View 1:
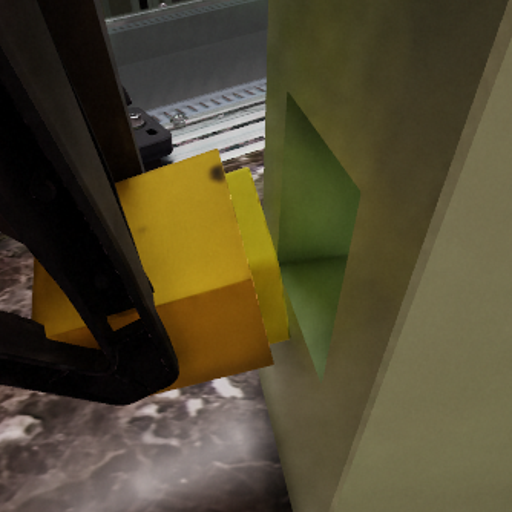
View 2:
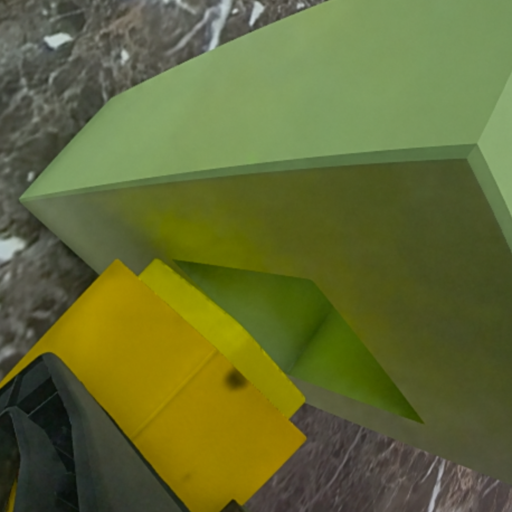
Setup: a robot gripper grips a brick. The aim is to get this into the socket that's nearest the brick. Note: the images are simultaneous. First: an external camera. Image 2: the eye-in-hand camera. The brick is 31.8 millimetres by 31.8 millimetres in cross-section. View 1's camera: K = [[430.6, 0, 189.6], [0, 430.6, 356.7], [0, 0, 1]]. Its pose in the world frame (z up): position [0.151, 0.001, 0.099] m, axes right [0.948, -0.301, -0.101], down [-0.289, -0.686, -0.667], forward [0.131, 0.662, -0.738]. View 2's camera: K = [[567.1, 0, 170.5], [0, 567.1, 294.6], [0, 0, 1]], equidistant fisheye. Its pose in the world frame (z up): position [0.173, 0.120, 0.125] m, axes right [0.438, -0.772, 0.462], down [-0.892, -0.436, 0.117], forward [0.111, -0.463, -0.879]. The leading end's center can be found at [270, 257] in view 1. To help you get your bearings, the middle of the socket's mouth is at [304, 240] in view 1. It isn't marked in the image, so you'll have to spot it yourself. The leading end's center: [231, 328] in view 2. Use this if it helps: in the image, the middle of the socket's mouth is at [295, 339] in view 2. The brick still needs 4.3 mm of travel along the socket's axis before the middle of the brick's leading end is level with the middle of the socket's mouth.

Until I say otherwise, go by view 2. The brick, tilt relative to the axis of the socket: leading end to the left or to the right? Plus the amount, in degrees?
8 deg right
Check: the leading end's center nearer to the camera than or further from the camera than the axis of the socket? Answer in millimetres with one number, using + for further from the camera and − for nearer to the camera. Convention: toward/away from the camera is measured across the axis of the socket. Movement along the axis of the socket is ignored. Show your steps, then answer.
View 2: leading end at [231, 328], socket at [295, 339]
View 1: leading end at [270, 257], socket at [304, 240]
Let g be the gap along the axis, d the offset away from view 2's camera, and s the offset to the right in view 2
s ≈ -9.7 mm
In view 2 it looks 4.6 mm out along the axis: 0.96 g + 0.28 d + 0.01 s = 4.6
In view 1 it looks 2.3 mm across the axis (down is positive): 1.0 d - 0.03 s = 2.3
Solving: g = 4.3 mm, d = 2.0 mm
Answer: 2.0
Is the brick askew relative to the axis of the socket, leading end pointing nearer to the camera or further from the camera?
Nearer
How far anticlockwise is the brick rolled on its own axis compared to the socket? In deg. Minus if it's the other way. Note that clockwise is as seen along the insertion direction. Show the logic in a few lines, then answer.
Across its leading end, its midline runs from [191, 295] to [280, 369]
Matched to the socket, that would run from [201, 305] to [270, 358]
So it's rolled about 14° clockwise
Answer: -14
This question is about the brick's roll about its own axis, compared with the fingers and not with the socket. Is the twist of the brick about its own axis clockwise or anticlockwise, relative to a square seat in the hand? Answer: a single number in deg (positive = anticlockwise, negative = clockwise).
-13
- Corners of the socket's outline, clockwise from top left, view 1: [287, 90], [361, 192], [321, 385], [276, 264]
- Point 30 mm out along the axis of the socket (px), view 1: [136, 263]
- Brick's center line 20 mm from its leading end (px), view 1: [175, 284]
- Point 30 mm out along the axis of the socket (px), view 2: [187, 490]
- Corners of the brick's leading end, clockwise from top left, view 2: [150, 252], [240, 323], [312, 405], [226, 332]
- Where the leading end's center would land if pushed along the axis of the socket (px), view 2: [246, 308]
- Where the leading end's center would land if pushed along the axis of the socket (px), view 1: [292, 254]
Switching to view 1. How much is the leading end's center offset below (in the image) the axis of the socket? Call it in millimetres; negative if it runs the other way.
2.2
